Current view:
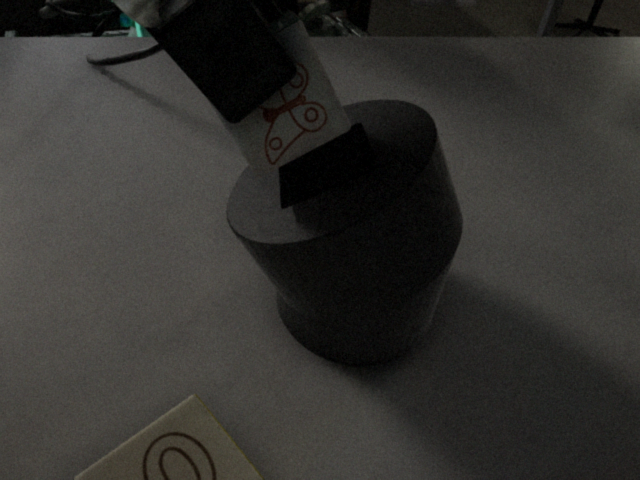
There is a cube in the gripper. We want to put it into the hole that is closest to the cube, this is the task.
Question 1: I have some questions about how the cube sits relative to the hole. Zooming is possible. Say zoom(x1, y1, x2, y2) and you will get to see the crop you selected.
zoom(220, 40, 420, 240)
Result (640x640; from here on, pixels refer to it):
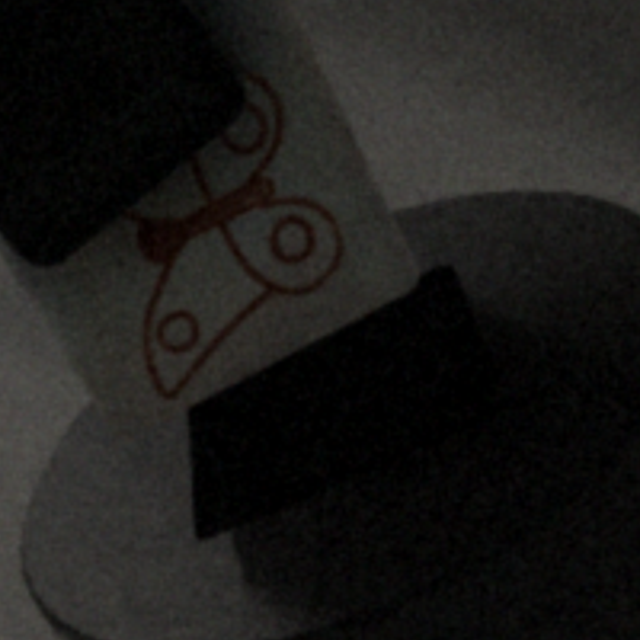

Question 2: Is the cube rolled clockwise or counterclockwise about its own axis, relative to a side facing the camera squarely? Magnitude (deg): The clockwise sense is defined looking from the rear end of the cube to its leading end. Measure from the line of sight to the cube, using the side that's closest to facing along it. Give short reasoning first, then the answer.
Across its leading end, its midline runs from [116, 386] to [394, 236]
Square to the camera, that would run from [116, 390] to [392, 233]
So it's rolled about 4° clockwise
Final answer: Clockwise, 4 deg

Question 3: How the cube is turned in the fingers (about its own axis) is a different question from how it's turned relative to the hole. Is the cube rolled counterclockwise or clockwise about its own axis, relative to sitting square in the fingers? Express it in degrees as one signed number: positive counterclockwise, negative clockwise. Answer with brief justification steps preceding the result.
Across its leading end, its midline runs from [116, 386] to [394, 236]
Square in the fingers, that would run from [116, 379] to [396, 241]
So it's rolled about 6° counterclockwise
Final answer: 6

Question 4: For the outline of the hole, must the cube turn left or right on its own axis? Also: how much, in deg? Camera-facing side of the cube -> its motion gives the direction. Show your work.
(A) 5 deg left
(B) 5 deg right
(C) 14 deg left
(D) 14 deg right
Across its leading end, its midline runs from [116, 386] to [394, 236]
Matched to the hole, that would run from [116, 380] to [396, 241]
So it's rolled about 5° right
Final answer: A

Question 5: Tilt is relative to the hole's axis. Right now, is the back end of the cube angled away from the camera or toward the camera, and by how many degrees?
Away from the camera, 6 degrees

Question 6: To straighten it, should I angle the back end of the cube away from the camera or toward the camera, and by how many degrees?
Toward the camera, 6 degrees

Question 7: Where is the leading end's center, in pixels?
[253, 312]

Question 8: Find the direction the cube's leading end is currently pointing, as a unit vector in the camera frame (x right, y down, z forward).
[0.44, 0.73, 0.52]

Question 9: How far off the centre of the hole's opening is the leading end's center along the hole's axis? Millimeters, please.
11.4 mm

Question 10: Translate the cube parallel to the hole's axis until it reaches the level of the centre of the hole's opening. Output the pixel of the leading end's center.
[302, 406]

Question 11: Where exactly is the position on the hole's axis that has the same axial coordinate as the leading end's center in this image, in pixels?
[283, 298]
